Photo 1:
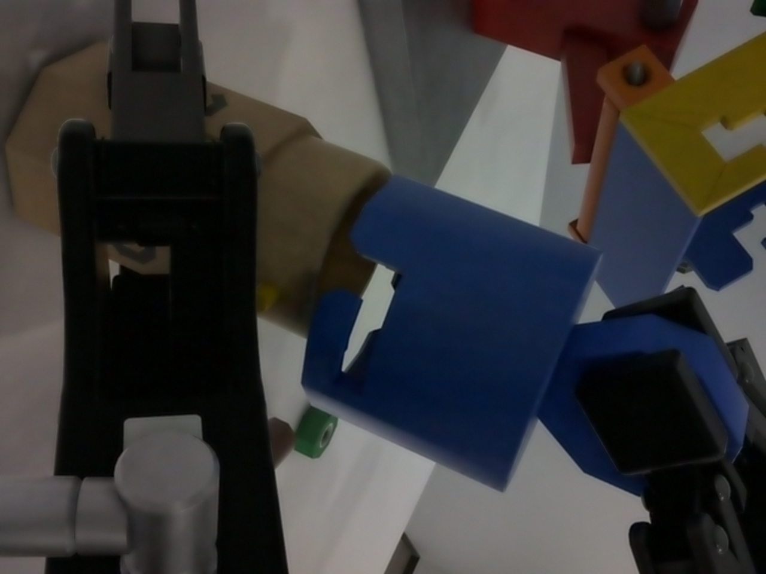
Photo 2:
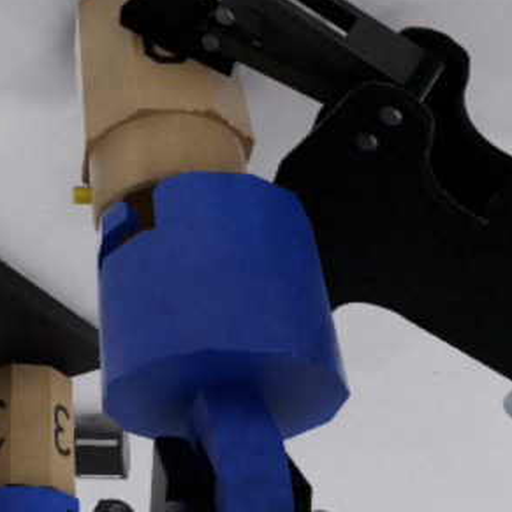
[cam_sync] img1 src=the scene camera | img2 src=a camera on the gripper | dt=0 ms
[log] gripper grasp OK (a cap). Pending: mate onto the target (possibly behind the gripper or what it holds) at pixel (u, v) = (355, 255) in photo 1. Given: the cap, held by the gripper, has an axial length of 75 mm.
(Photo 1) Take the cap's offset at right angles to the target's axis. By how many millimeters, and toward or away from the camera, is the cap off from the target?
2.2 mm toward the camera.

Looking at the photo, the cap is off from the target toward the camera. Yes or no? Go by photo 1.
Yes

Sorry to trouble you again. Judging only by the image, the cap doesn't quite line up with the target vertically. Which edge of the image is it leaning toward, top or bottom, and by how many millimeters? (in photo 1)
Bottom, 5.9 mm

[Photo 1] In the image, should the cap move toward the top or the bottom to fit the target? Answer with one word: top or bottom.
top
